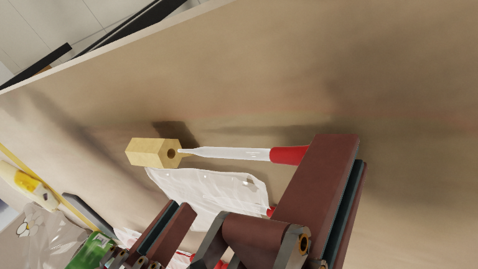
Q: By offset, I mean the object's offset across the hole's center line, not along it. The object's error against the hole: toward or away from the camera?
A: Toward

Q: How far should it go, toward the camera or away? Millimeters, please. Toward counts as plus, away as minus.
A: -2 mm

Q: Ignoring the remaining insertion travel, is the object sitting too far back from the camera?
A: No.

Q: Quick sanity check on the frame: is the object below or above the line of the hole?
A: Above

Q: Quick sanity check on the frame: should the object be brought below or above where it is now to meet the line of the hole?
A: Below
